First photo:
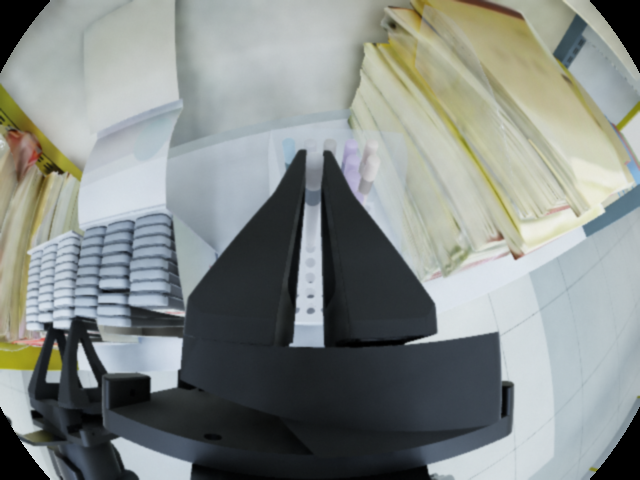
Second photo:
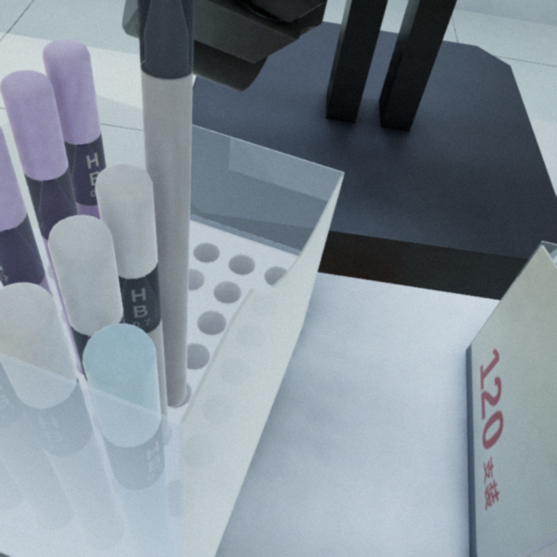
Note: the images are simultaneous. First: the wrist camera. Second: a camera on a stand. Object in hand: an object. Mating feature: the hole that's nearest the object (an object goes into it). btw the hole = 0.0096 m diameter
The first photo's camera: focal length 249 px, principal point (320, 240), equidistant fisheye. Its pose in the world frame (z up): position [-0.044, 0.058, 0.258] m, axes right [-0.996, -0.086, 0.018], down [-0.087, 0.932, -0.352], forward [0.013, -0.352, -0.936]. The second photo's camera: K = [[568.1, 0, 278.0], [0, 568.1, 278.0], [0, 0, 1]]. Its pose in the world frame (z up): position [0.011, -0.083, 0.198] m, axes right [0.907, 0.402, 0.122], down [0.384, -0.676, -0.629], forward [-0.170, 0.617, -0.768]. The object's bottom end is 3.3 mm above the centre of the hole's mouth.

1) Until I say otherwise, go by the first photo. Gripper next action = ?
Tilt the object's tail end 6 deg away from the camera, pivoting on its lower end. Shift the object 3 mm toward the camera. Then push it straight in.
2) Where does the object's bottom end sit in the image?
(310, 243)
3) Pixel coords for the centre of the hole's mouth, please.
(310, 247)
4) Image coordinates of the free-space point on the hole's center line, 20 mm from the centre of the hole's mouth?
(310, 240)
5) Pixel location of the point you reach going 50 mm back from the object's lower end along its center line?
(311, 226)
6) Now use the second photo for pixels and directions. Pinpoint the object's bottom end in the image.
(171, 395)
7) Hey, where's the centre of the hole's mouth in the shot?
(175, 392)
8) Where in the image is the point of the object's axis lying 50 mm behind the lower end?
(169, 272)
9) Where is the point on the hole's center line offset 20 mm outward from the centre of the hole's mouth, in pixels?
(174, 357)
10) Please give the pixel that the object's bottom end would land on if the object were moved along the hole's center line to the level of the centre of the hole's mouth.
(171, 401)
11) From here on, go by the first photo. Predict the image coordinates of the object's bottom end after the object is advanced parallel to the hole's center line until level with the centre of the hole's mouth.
(310, 245)
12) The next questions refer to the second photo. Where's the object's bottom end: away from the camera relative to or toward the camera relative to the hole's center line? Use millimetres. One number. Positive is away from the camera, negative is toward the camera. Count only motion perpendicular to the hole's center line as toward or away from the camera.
-3
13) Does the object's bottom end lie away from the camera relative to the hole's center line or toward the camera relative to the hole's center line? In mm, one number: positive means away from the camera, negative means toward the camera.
-3
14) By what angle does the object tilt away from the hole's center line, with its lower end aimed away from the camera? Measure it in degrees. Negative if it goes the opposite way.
-6
